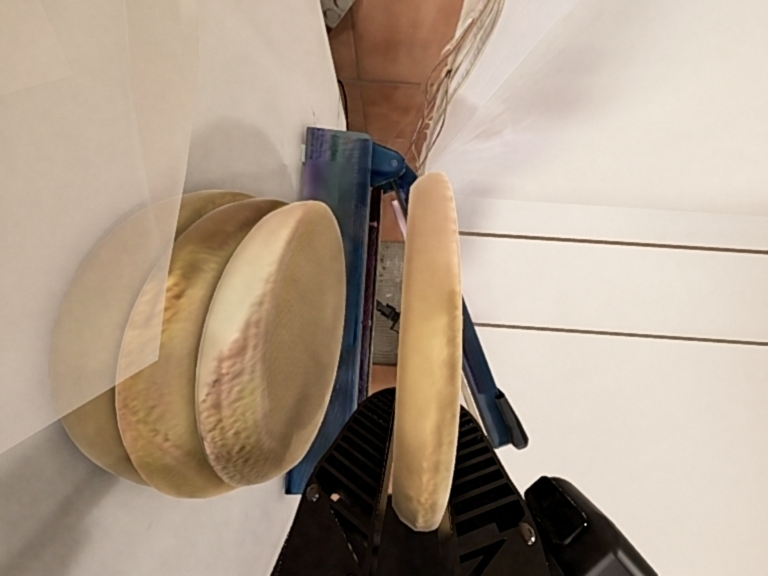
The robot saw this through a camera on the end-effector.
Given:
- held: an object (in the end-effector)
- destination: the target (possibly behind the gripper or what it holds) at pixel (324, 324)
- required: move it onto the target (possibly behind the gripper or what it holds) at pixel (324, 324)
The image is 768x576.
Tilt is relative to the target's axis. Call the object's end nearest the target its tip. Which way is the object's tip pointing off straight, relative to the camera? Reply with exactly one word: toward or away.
away
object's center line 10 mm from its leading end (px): [422, 329]
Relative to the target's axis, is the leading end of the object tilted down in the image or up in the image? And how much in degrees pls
0°
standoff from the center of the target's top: 48.6 mm
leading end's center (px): [404, 327]
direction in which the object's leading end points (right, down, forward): [-0.99, -0.05, 0.11]
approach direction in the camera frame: [-1.00, -0.07, 0.01]
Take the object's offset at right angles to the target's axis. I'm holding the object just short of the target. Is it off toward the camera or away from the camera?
It's off toward the camera.
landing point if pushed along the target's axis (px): [316, 321]
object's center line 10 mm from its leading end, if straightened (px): [422, 329]
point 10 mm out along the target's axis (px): [340, 325]
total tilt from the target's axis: 6°
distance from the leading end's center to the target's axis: 18.5 mm
